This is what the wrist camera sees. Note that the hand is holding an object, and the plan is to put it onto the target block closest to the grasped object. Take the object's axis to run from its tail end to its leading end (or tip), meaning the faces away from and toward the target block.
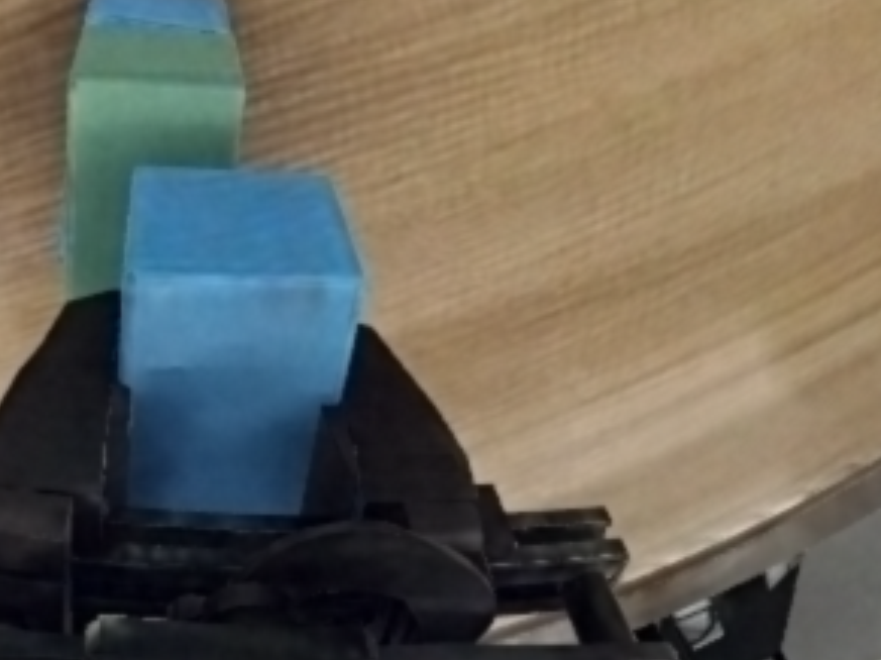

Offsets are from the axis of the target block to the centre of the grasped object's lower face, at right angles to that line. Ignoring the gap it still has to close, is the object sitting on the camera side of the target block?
No

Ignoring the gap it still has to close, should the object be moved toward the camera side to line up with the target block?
Yes

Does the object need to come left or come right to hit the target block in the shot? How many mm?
Left, 12 mm
